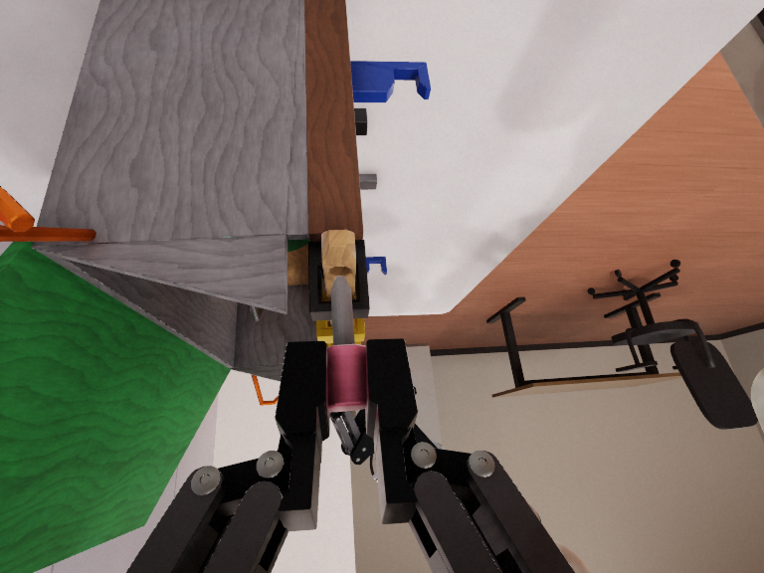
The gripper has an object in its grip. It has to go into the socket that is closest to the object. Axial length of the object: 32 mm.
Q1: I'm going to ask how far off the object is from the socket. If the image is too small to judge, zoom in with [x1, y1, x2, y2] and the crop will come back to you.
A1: [230, 200, 470, 440]
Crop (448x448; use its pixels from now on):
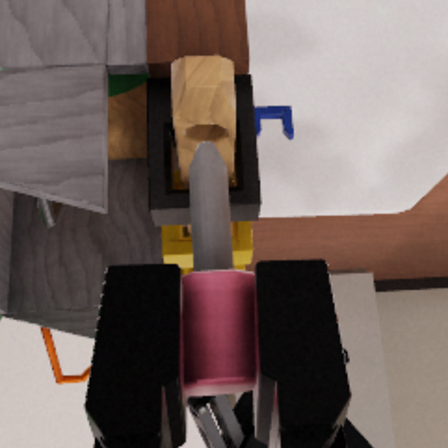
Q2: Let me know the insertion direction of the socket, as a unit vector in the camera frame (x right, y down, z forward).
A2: [-0.09, -0.93, 0.37]
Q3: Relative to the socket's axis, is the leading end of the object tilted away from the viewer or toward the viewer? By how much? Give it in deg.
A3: Away, 1°
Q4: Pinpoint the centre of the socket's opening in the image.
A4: (205, 133)
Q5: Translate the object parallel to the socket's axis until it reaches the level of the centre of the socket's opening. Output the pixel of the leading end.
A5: (204, 107)
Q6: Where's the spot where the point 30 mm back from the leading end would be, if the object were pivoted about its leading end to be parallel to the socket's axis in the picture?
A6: (217, 373)
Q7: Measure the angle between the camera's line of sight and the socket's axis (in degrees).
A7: 66°
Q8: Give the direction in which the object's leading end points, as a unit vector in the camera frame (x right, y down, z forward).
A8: [-0.09, -0.92, 0.38]
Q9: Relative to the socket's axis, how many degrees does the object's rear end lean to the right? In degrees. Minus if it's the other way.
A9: 0
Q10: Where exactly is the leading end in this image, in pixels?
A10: (206, 143)
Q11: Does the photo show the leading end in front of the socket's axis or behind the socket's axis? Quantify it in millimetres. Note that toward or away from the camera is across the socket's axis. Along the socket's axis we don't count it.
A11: In front, 9 mm
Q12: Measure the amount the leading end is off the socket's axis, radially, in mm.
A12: 9 mm
